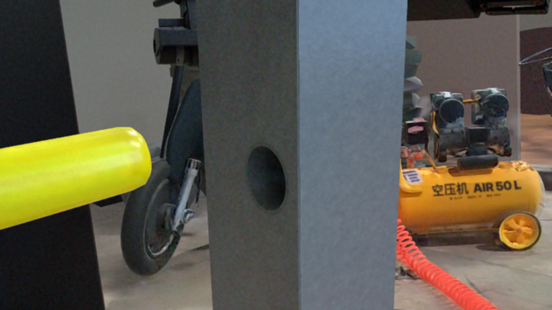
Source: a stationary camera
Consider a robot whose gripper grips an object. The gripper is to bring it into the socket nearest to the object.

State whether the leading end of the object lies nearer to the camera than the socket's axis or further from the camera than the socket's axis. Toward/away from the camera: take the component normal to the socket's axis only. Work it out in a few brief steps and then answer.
Leading end at (144, 154), socket at (265, 178)
Gap along the axis ≈ 34.6 mm
Pushed straight in, it lands at (259, 135)
Its miss has a component of 2.9 px nearer to the camera
Scale that way ≈ 1.93 px/mm
Offset = 2.9 / 1.93 = 1.5 mm
Answer: Nearer

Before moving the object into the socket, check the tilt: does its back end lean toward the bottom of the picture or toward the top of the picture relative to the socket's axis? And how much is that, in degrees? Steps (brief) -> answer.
Leading end at (144, 154)
20 mm back along its center line: (58, 174)
If it were straight, that would be at (57, 168)
The difference has a component of 6.5 px toward the bottom of the picture
At about 4.51 px/mm, that's 6.5 / 4.51 = 1.4 mm
Its back end leans asin(1.4 / 20) = 4° that way, so its leading end points toward the top of the picture
Answer: Down, 4°

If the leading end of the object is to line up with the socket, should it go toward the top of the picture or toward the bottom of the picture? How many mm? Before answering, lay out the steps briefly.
Leading end at (144, 154), socket at (265, 178)
Gap along the axis ≈ 34.6 mm
Pushed straight in, it lands at (259, 135)
Its miss has a component of 43.2 px toward the top of the picture
Scale that way ≈ 3.46 px/mm
Offset = 43.2 / 3.46 = 12.5 mm
Answer: Down, 12.5 mm

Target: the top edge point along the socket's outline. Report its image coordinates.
(259, 146)

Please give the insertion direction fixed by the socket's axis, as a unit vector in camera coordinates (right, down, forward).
[0.80, -0.16, 0.58]

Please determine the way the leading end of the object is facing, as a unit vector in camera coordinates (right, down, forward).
[0.80, -0.23, 0.56]

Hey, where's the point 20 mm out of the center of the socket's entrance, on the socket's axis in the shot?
(204, 192)
